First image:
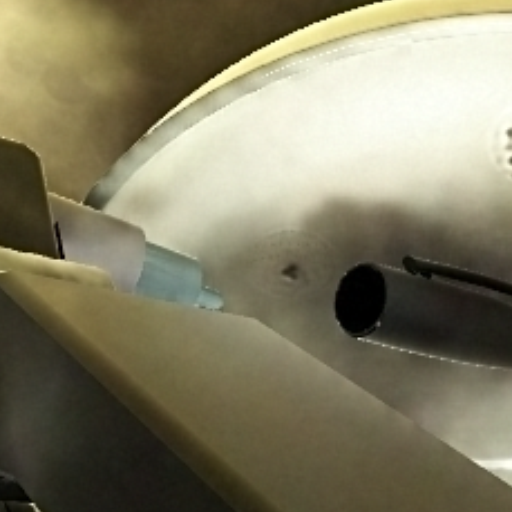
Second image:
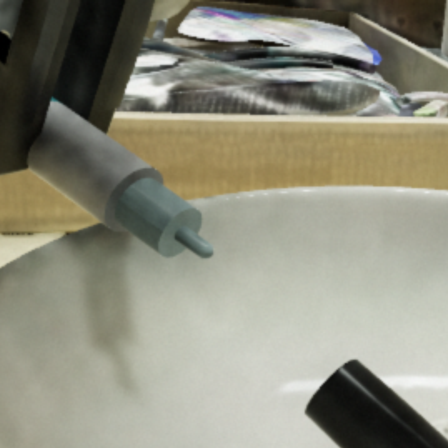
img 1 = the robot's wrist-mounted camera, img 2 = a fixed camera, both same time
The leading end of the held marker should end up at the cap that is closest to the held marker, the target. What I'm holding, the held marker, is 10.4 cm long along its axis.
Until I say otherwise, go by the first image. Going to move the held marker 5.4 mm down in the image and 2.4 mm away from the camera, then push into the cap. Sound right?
Not yet. That move goes the wrong way. Tilt the held marker's back end 5 degrees down in the image and 6 degrees towards the camera, pivoting on its leading end. Move the held marker 5.4 mm up in the image and 2.4 mm away from the camera. Then push it straight in.
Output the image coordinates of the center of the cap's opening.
(359, 299)
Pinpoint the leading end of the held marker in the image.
(221, 302)
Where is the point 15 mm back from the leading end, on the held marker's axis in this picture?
(132, 271)
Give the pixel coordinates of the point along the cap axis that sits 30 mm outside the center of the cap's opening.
(209, 260)
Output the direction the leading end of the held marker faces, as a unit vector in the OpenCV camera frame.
[0.85, 0.33, 0.41]
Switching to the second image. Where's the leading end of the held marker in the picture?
(211, 255)
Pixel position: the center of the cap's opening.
(330, 385)
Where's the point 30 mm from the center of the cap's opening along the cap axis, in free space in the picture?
(199, 267)
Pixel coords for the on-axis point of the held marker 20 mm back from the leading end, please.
(119, 189)
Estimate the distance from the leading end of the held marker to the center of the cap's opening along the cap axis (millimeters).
27.8
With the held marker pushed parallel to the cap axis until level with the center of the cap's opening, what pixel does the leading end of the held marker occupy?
(337, 369)
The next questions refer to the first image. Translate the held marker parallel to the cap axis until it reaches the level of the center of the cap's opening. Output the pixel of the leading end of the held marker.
(362, 335)
